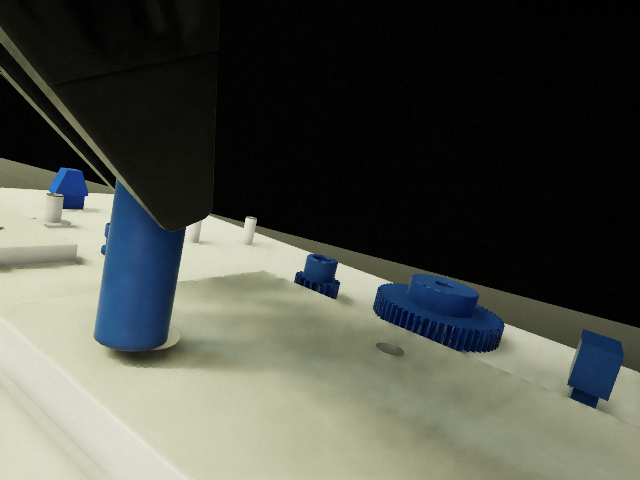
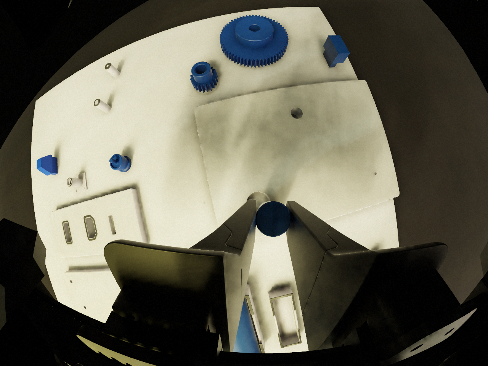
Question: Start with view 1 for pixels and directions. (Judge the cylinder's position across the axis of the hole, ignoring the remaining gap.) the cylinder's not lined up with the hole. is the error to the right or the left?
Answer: to the left
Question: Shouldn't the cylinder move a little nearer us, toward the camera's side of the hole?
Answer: No
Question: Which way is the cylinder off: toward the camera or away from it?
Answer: Toward the camera, 8.8 mm.
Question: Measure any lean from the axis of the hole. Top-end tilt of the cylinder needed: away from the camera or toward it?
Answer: The top end needs tilting 3.5° toward the camera.
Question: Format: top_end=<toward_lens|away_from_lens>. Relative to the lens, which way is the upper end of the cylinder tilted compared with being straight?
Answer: top_end=away_from_lens
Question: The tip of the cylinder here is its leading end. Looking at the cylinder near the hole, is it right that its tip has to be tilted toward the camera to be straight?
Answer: No
